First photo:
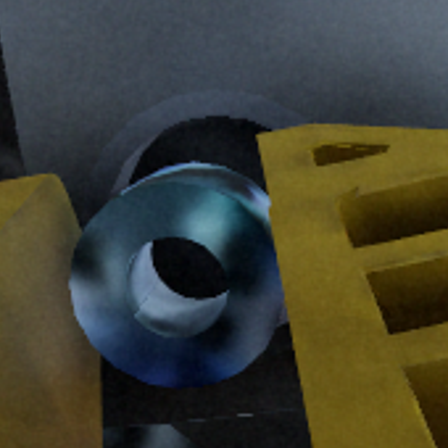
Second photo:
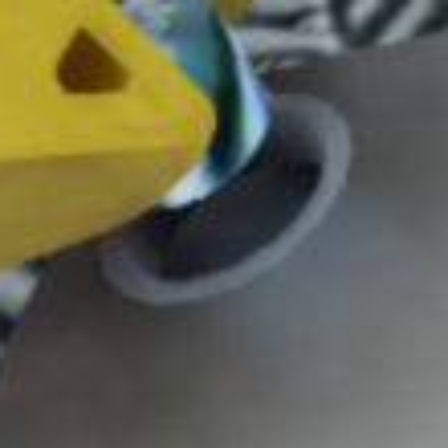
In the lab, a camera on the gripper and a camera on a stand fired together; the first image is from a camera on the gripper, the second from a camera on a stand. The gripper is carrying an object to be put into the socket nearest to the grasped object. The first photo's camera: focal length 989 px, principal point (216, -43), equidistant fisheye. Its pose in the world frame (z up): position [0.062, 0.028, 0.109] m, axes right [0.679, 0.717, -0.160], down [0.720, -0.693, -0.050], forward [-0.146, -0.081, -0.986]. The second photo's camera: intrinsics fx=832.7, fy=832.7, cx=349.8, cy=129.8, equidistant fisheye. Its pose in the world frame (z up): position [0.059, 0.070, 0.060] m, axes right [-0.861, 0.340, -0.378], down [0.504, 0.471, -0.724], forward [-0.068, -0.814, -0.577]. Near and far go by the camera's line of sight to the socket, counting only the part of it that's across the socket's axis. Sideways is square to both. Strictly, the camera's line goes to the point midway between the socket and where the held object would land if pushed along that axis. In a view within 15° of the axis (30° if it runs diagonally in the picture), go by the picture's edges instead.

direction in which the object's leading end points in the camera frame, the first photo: [0.13, 0.07, 0.99]
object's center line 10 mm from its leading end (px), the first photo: (180, 279)
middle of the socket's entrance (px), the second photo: (218, 188)
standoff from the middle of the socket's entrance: 0.005 m
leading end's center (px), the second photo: (192, 146)
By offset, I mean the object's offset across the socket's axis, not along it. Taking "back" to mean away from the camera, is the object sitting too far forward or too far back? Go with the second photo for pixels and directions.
too far back
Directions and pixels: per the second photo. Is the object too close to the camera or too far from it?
Too far
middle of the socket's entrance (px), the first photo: (219, 230)
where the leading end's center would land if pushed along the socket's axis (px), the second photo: (214, 179)
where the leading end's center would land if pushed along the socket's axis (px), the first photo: (206, 242)
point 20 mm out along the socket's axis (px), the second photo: (113, 30)
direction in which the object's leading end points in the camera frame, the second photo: [0.37, 0.70, 0.61]
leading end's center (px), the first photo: (198, 253)
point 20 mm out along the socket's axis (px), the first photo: (179, 285)
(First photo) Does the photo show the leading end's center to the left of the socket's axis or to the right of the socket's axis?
left
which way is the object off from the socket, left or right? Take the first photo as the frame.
left
